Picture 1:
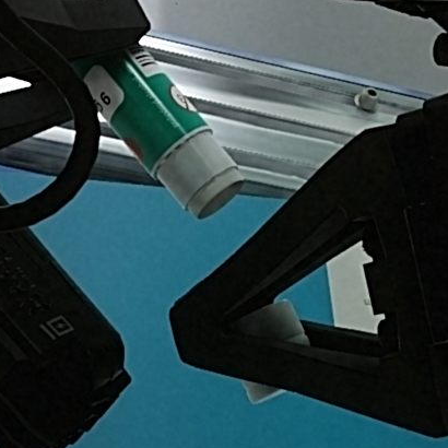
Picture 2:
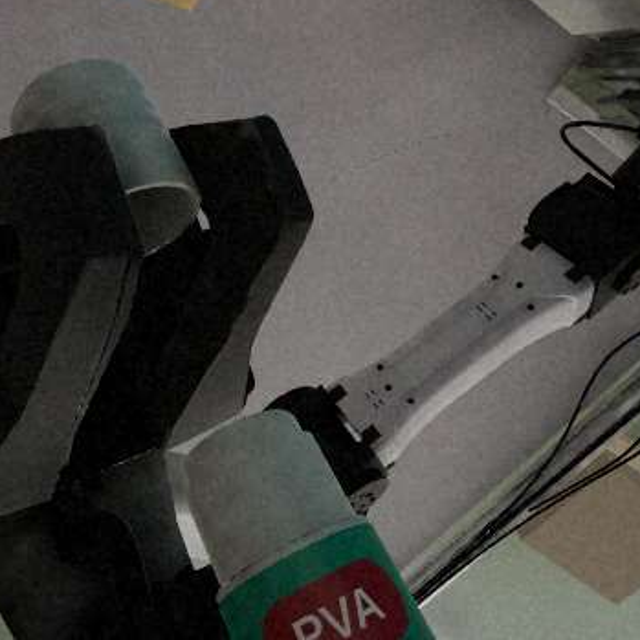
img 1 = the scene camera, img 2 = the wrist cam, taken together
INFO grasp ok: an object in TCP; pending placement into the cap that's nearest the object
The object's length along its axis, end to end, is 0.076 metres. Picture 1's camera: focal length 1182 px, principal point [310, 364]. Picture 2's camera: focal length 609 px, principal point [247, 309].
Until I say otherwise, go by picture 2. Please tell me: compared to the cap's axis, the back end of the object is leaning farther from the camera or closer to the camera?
closer

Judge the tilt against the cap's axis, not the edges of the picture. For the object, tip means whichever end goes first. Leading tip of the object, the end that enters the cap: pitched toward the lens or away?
Away

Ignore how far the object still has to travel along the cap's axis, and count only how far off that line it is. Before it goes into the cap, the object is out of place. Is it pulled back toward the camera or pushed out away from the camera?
Pushed out

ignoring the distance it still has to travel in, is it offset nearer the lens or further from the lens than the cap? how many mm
further from the lens, 5 mm
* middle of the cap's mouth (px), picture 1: [254, 316]
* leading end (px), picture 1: [221, 200]
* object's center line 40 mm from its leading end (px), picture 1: [122, 81]
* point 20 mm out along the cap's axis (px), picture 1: [220, 245]
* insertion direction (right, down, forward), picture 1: [0.43, 0.90, -0.06]
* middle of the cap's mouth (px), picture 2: [133, 228]
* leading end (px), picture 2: [237, 441]
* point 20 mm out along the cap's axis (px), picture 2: [197, 362]
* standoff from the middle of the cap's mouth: 30 mm
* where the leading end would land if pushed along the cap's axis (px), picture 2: [143, 242]
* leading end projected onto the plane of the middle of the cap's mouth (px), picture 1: [272, 308]

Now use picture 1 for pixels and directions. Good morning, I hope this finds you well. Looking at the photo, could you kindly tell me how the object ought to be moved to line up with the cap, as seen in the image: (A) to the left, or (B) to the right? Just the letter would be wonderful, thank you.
A

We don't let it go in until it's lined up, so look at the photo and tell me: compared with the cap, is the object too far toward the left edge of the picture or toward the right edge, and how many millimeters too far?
Toward the right edge, 5 mm
